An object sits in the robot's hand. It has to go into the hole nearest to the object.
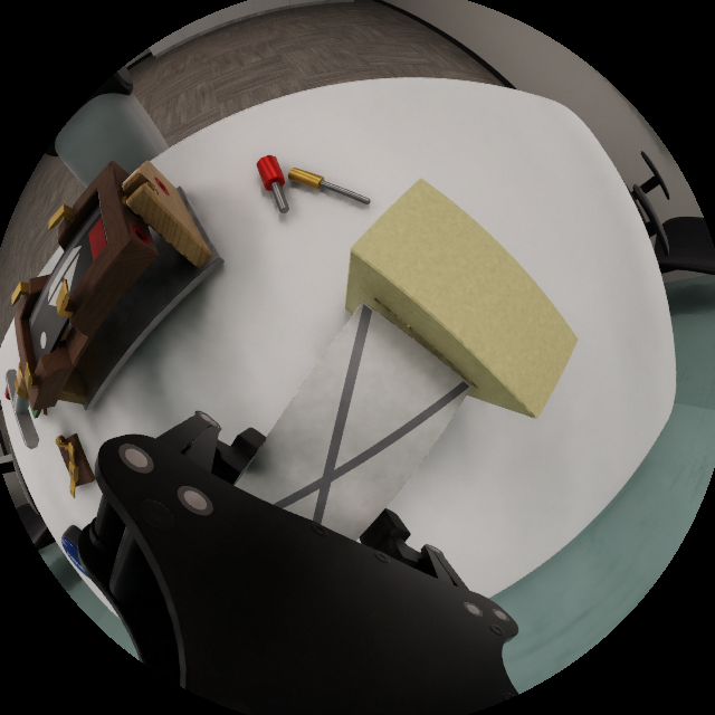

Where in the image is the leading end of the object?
[421, 345]
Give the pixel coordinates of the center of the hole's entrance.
[431, 346]
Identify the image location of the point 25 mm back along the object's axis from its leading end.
[384, 399]
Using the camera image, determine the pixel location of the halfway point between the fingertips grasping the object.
[314, 493]
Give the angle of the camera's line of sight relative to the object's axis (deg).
75°
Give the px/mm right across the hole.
2.6
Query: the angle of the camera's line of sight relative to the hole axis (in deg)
76°
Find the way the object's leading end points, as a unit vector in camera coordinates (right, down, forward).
[0.58, -0.81, 0.08]
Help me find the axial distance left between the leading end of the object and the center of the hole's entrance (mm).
2.2 mm
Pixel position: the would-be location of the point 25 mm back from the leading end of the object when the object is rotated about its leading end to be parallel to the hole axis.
[380, 396]
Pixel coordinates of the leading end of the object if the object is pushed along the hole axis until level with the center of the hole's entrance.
[424, 340]
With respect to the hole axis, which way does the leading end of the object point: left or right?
Left
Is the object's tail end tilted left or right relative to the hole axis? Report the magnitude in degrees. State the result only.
Right, 4°
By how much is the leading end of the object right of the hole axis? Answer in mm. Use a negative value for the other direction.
-3.3
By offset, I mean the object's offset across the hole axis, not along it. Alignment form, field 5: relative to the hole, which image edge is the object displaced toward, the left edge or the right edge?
Left edge
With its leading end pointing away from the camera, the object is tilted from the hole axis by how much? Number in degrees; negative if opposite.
+3
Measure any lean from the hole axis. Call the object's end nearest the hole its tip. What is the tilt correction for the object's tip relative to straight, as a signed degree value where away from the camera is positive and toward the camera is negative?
-3°
